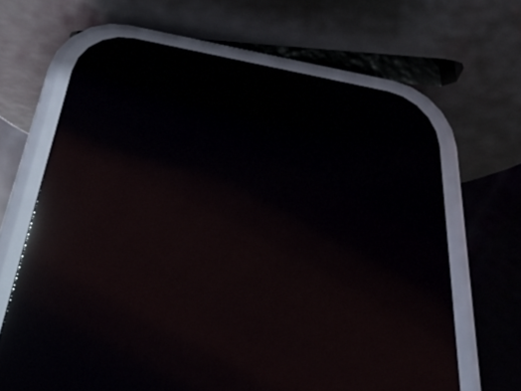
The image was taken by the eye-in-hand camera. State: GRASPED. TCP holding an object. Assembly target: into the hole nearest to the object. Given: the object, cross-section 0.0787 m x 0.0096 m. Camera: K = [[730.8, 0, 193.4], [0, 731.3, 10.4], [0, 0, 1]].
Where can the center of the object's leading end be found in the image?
[258, 60]

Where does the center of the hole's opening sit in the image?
[261, 58]

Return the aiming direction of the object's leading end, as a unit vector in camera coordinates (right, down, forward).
[0.13, -0.79, 0.61]

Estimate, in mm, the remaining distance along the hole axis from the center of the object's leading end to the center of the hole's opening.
1.9 mm

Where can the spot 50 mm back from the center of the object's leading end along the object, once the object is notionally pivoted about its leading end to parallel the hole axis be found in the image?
[241, 323]

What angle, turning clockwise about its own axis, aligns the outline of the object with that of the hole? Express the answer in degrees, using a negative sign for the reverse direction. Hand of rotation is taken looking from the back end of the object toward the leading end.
-10.9

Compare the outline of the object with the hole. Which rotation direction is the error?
Clockwise

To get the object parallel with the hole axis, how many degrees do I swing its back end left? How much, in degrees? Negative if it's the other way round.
-1.2

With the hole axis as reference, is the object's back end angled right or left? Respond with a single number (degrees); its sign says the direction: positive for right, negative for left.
-1.2

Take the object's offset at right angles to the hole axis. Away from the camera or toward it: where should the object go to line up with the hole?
Away from it

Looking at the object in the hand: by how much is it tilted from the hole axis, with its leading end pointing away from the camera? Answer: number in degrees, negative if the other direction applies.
1.1
